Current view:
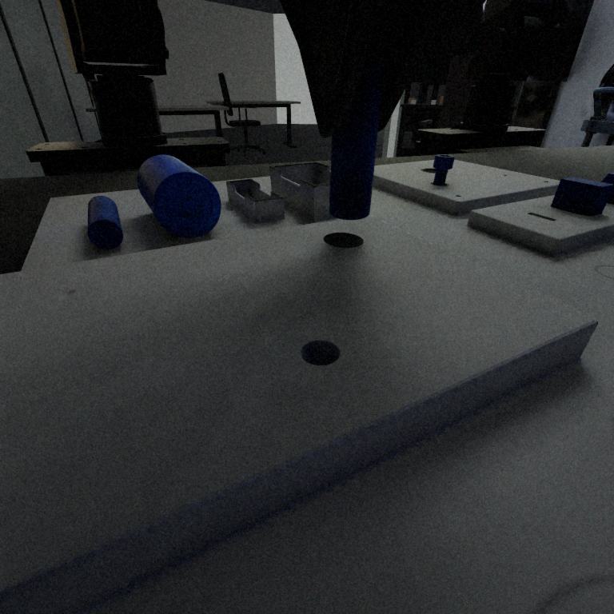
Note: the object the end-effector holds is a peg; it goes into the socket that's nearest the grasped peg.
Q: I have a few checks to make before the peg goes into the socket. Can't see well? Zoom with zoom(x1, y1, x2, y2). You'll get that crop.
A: zoom(280, 40, 510, 270)
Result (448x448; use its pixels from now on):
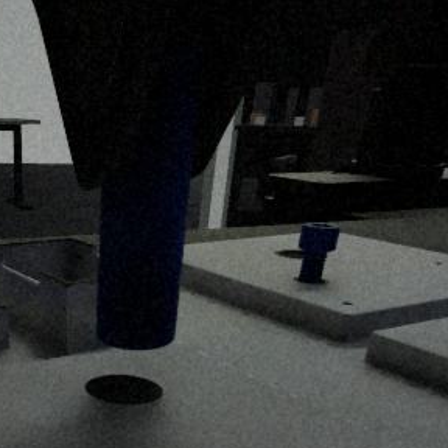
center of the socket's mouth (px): [124, 388]
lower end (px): [134, 338]
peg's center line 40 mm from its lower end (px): [150, 108]
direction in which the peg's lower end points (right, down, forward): [0.00, 0.84, 0.54]
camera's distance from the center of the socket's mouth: 14.6 cm
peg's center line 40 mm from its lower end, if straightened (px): [150, 108]
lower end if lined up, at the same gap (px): [127, 340]
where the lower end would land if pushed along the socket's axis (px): [131, 386]

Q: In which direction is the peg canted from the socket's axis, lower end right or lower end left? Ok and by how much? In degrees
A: 0 degrees

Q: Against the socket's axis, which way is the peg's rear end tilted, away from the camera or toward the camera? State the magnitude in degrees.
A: 0 degrees

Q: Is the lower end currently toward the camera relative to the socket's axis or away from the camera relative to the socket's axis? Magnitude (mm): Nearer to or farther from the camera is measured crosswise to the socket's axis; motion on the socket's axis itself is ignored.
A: away, 1 mm
